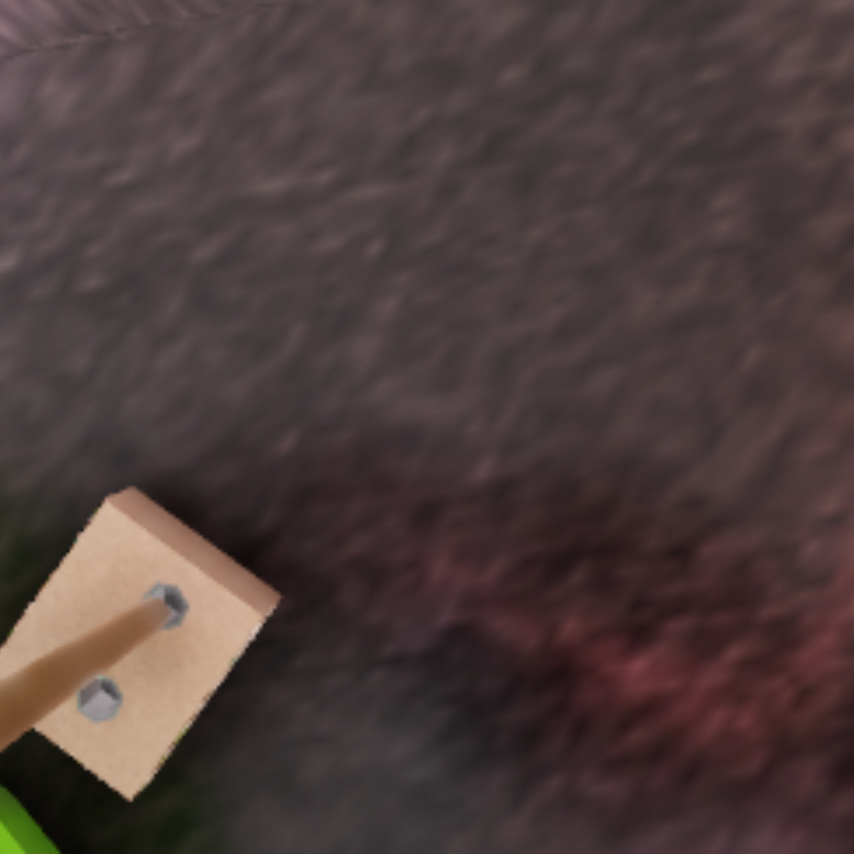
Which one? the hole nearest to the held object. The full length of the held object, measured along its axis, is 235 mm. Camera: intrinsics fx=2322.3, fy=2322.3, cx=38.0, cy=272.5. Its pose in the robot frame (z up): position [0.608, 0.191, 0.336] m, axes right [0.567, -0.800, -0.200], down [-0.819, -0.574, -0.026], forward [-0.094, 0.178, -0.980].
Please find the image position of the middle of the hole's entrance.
[164, 606]

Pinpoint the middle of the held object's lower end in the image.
[154, 612]

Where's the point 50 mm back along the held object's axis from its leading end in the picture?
[60, 673]

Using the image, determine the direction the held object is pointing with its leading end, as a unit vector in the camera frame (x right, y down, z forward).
[0.26, 0.00, 0.97]

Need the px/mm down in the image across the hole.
7.4

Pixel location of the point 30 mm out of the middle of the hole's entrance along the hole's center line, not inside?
[128, 634]

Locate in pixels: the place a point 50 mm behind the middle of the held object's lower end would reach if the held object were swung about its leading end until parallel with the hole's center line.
[88, 664]

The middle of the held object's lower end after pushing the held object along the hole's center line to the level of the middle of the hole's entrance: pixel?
[154, 612]

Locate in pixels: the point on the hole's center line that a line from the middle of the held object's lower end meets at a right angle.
[163, 606]

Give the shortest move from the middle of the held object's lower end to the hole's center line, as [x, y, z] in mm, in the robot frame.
[1.4, -0.6, 0.0]

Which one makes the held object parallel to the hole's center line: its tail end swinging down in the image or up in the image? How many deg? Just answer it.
up, 1.3 degrees

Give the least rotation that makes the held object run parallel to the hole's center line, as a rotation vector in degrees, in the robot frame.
[2, 3, 0]

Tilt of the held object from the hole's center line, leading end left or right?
right

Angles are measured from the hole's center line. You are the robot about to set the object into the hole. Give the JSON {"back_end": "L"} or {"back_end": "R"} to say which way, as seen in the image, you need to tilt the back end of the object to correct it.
{"back_end": "R"}

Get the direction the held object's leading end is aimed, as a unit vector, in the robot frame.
[0.06, -0.04, -1.00]
